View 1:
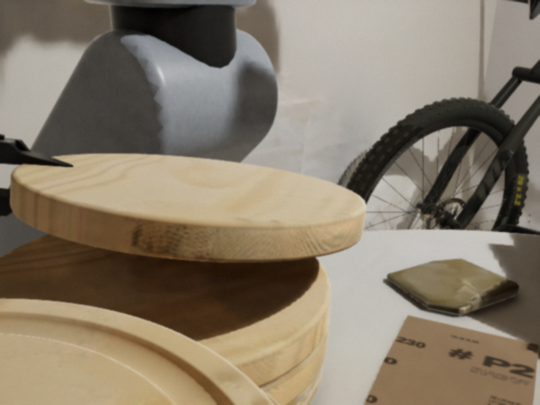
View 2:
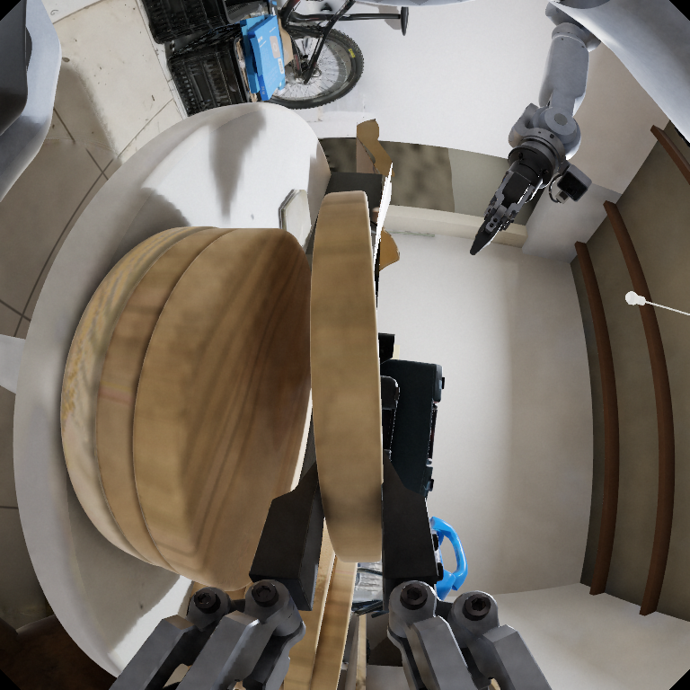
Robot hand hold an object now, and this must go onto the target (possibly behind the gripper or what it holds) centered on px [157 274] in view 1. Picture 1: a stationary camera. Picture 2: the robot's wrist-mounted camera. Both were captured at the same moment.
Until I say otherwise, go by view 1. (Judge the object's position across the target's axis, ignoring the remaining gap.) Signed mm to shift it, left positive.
21.2 mm
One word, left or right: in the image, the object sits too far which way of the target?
right
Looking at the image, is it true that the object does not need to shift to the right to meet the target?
Yes
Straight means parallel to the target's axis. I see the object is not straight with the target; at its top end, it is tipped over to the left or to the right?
It is tipped to the right.
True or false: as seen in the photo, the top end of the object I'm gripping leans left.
False
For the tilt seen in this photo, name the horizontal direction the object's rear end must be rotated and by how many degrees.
Left, 5°
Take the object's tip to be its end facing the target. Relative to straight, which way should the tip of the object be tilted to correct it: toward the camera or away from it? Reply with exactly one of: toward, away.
away
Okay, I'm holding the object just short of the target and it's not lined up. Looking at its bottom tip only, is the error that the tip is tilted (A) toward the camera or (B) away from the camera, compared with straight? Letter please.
A
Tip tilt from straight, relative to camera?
7° toward the camera.
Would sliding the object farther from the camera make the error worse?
Yes
